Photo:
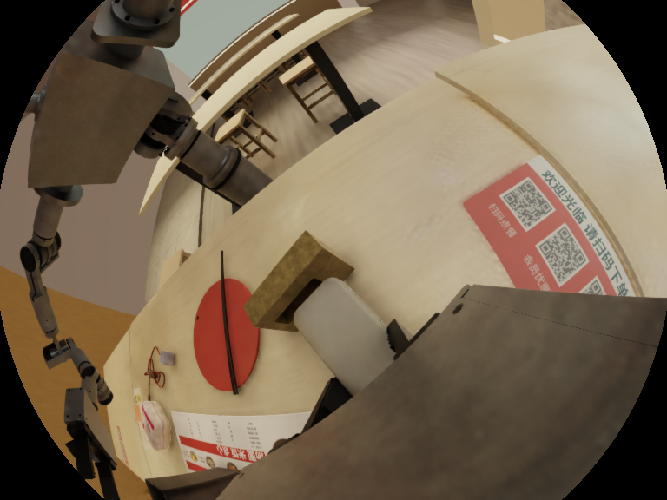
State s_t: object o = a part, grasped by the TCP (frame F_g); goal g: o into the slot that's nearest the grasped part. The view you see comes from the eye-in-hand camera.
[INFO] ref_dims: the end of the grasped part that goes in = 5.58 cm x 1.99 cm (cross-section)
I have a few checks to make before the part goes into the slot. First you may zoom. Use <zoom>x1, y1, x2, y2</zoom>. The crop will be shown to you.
<zoom>200, 170, 420, 390</zoom>
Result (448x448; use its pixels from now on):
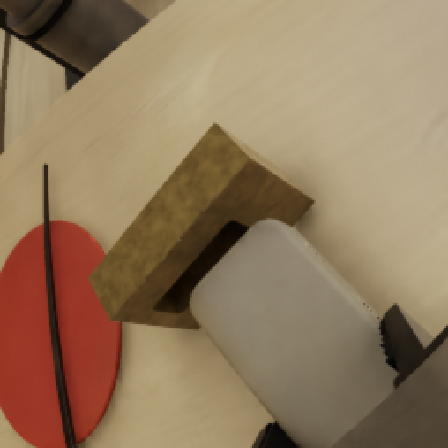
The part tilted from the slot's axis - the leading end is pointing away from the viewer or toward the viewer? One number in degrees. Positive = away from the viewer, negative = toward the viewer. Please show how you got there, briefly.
If it were straight, the part would be seen about 60° from end-on
It's seen about 65° from end-on
Its back end leans 65 - 60 = 5° away from the viewer, so its leading end points toward the viewer
So: -5
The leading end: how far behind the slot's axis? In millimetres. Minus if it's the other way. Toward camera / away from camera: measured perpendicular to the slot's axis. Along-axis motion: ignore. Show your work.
Leading end at [232, 258], slot at [203, 270]
Gap along the axis ≈ 11.7 mm
Pushed straight in, it lands at [218, 240]
Its miss has a component of 15.1 px toward the viewer
Scale that way ≈ 1.16 px/mm
Offset = 15.1 / 1.16 = 13.0 mm
So: -13.0
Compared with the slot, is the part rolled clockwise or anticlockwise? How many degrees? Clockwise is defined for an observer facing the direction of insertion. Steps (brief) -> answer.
Across its leading end, its midline runs from [199, 293] to [267, 220]
Matched to the slot, that would run from [200, 293] to [267, 220]
So it's rolled about 2° clockwise
So: 2 degrees clockwise
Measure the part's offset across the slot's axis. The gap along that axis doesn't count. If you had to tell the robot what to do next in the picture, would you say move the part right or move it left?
I'd say move it left.
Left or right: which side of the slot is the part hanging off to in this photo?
right
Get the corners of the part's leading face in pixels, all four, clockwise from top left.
[258, 216], [276, 225], [210, 294], [187, 291]
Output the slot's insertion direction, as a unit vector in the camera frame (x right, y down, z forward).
[-0.58, -0.57, 0.58]
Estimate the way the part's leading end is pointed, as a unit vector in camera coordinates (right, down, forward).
[-0.62, -0.61, 0.50]
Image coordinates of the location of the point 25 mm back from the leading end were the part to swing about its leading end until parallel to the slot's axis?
[266, 299]
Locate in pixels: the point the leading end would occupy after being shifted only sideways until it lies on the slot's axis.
[216, 288]
